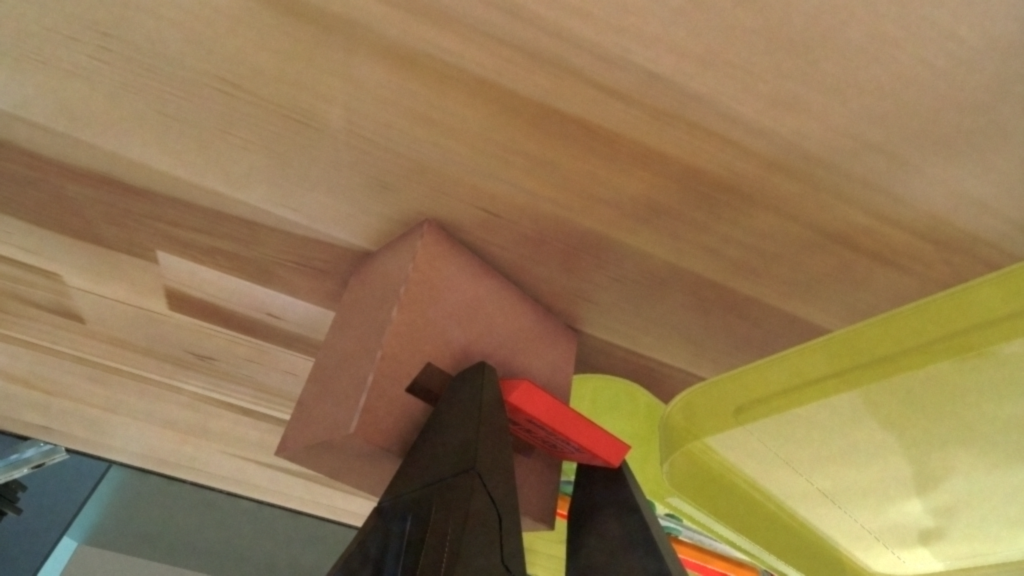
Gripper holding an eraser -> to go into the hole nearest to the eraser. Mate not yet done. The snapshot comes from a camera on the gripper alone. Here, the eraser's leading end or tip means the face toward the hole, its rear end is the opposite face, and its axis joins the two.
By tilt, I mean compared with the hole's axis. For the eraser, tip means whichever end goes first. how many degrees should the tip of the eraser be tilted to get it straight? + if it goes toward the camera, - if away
+8°
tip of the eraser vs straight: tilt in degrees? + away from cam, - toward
+8°
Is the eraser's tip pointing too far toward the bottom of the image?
No
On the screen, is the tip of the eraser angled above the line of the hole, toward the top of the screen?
Yes
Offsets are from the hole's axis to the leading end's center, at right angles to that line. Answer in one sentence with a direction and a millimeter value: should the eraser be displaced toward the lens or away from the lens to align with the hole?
It should be displaced 10 mm toward the lens.
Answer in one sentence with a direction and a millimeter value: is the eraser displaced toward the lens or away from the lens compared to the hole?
It is displaced 10 mm away from the lens.
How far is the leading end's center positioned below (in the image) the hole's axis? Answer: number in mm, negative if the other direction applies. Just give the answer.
4
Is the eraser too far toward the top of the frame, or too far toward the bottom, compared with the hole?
Too far toward the bottom
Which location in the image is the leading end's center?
(519, 421)
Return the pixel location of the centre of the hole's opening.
(481, 413)
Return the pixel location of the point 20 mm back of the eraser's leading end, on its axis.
(574, 426)
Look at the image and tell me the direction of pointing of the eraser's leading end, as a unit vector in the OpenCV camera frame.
[-0.65, 0.13, 0.75]
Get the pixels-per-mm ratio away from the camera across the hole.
2.9
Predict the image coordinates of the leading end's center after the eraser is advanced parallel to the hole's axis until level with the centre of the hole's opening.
(512, 423)
